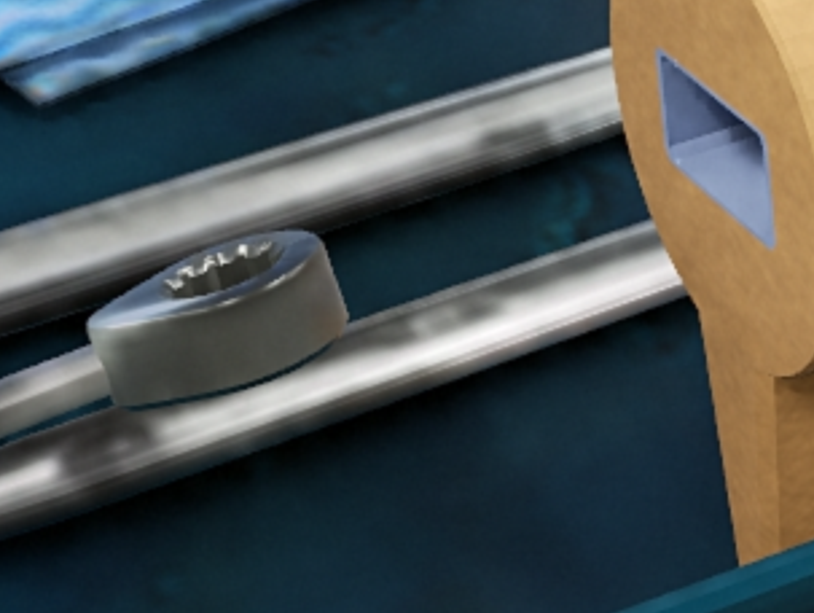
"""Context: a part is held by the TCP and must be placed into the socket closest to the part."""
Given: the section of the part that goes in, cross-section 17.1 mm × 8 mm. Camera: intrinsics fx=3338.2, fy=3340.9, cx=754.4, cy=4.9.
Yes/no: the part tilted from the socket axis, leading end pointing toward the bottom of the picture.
No
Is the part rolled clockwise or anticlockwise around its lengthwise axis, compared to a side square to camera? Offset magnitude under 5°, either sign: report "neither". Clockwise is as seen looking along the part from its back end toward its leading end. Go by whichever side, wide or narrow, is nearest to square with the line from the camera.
Clockwise
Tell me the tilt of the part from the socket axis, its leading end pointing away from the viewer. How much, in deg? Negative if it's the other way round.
-8
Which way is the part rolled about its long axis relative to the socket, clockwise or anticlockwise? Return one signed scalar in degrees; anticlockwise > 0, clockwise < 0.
14
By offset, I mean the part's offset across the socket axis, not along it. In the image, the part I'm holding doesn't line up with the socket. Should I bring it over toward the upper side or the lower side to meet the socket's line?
upper
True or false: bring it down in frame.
False
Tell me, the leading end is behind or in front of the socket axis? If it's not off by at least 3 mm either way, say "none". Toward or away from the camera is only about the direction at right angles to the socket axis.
none
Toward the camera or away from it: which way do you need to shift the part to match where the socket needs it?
Toward
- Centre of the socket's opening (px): (714, 147)
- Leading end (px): (334, 276)
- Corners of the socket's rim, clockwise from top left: (659, 52), (762, 137), (771, 246), (669, 157)
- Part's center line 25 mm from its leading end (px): (49, 387)
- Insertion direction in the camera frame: [0.88, -0.26, 0.39]
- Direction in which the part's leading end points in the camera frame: [0.90, -0.35, 0.25]
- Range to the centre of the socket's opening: 29.3 cm
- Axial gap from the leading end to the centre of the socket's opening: 35 mm
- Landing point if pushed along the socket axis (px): (709, 158)
